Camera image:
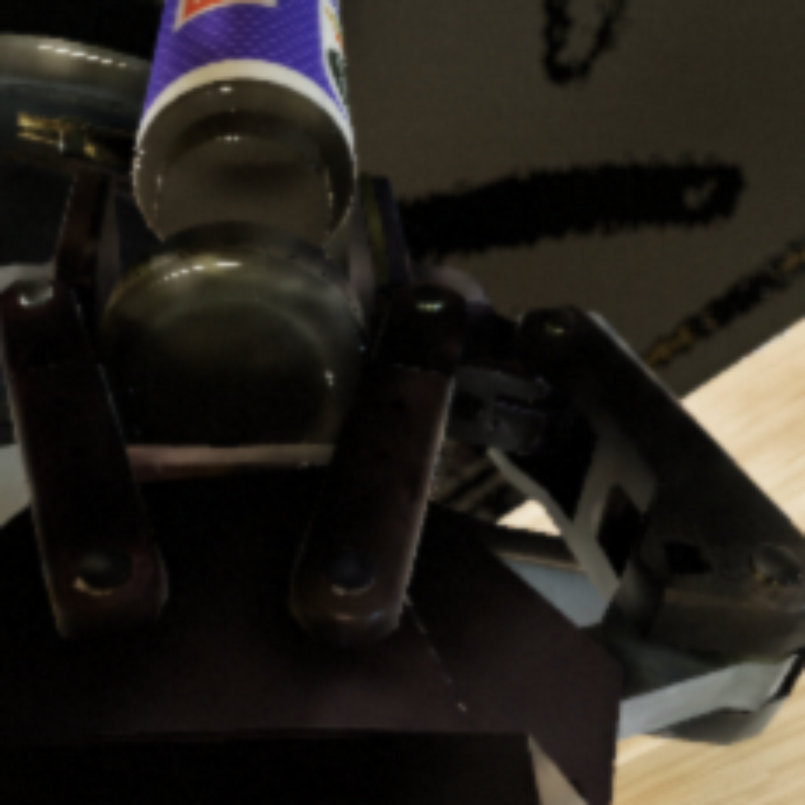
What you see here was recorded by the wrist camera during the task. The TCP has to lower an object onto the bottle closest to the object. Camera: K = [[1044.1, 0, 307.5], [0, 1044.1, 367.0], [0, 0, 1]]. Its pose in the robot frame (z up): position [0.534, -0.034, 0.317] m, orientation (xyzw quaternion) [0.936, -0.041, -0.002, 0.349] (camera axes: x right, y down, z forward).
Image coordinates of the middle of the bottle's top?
(243, 214)

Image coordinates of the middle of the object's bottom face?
(234, 348)

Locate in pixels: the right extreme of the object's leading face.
(366, 354)

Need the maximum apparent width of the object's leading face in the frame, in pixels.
265

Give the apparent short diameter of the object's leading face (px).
244

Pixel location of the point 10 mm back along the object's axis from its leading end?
(233, 372)

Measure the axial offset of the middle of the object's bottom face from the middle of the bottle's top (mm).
38

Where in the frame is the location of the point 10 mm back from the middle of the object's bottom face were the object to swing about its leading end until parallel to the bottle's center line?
(232, 388)

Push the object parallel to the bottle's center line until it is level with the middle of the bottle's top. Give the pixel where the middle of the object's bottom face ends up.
(239, 223)

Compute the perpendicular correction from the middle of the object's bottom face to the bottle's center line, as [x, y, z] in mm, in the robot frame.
[0.9, 1.9, 0.0]

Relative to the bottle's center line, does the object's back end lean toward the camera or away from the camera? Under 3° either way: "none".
Toward

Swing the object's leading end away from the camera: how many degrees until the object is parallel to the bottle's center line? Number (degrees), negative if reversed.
-17

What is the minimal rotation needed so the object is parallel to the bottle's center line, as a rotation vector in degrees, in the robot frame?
[17, -2, 0]

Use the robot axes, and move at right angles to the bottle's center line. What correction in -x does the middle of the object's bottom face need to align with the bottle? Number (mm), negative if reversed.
-1

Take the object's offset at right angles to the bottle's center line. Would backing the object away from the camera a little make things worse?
Yes
